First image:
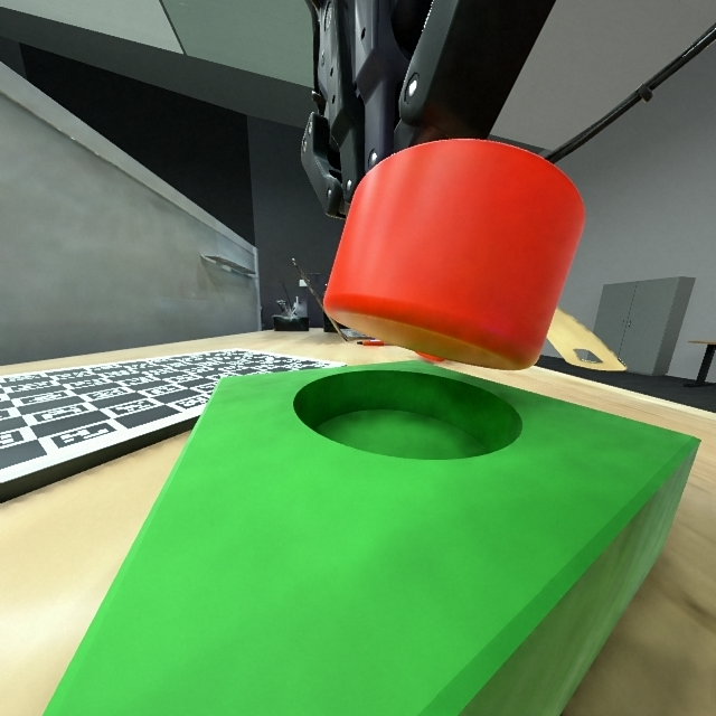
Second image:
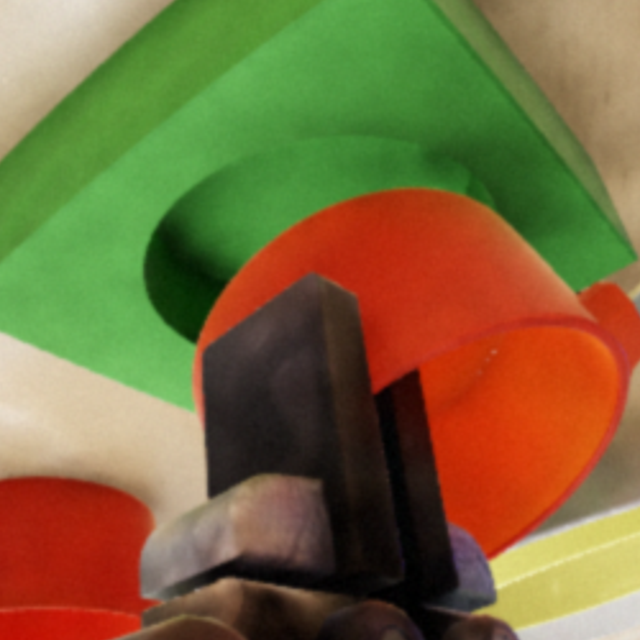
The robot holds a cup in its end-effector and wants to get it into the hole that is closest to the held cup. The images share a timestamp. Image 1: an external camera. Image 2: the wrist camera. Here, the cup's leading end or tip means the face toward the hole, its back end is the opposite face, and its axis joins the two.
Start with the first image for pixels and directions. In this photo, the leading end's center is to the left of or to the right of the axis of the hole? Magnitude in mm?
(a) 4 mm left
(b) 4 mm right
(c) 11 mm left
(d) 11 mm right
b
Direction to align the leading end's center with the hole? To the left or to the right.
left
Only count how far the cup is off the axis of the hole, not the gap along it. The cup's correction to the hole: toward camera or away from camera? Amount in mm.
Toward camera, 2 mm.
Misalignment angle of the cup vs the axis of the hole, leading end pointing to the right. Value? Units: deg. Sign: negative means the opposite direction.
-14
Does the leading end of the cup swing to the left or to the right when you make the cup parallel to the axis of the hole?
right
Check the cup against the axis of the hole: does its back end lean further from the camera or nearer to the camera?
further
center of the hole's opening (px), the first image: (397, 394)
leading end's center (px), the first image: (413, 343)
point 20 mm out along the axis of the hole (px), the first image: (400, 333)
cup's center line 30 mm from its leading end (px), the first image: (443, 253)
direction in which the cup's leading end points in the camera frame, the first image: [-0.31, 0.95, 0.02]
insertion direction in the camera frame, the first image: [-0.02, 0.98, 0.19]
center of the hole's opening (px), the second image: (325, 269)
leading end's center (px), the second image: (362, 336)
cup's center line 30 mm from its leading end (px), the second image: (448, 464)
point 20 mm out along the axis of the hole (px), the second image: (342, 361)
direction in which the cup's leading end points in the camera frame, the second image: [-0.48, -0.61, 0.64]
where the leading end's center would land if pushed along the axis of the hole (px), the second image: (346, 259)
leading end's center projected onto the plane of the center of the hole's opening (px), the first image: (409, 393)
